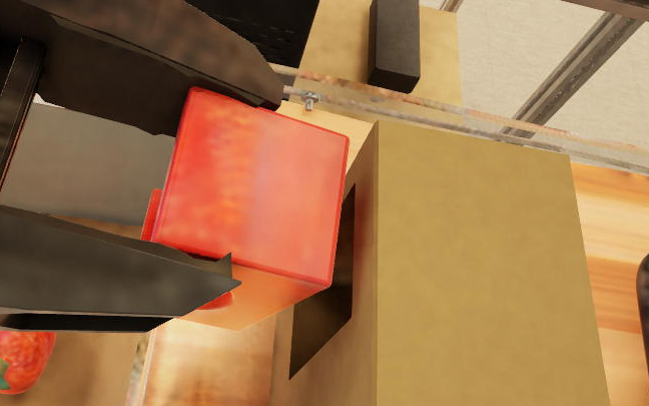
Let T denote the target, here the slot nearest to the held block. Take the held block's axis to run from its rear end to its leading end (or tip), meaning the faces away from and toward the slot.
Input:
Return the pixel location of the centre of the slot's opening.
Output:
[317, 295]

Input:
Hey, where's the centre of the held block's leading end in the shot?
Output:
[286, 250]

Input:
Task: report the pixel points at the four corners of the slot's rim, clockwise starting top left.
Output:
[355, 181], [351, 317], [288, 381], [295, 281]

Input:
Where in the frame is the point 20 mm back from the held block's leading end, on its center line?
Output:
[197, 228]

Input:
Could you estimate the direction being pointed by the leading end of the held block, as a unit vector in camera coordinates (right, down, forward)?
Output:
[0.93, 0.25, 0.28]

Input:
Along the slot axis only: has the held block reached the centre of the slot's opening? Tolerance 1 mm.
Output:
No

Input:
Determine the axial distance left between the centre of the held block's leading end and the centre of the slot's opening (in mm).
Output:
10.9 mm

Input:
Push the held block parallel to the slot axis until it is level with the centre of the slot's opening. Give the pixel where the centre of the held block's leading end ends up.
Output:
[335, 257]

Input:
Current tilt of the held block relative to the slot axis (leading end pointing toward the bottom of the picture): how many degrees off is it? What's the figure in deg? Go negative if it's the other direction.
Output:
+5

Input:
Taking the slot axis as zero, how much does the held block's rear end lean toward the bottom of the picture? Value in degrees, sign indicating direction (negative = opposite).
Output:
-5

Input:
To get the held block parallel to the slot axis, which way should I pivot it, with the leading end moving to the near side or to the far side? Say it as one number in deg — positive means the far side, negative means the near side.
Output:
-8

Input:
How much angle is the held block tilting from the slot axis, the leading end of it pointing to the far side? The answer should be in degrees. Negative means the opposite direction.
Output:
+8

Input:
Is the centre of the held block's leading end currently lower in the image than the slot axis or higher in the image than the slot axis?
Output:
Higher

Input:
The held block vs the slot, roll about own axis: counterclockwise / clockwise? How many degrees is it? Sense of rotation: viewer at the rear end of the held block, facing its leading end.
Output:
Clockwise, 7 degrees

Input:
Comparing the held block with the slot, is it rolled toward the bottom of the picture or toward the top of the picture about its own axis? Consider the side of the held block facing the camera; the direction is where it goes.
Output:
Down

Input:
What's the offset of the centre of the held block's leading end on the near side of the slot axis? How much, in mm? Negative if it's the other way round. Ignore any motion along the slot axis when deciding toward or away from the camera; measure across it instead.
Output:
+13.7

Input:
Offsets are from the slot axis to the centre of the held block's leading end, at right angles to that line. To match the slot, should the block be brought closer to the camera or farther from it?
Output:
Farther

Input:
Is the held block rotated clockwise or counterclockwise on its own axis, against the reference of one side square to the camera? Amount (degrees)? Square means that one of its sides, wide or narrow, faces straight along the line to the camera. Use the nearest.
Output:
Counterclockwise, 19 degrees

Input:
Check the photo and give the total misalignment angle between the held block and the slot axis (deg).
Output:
9 degrees
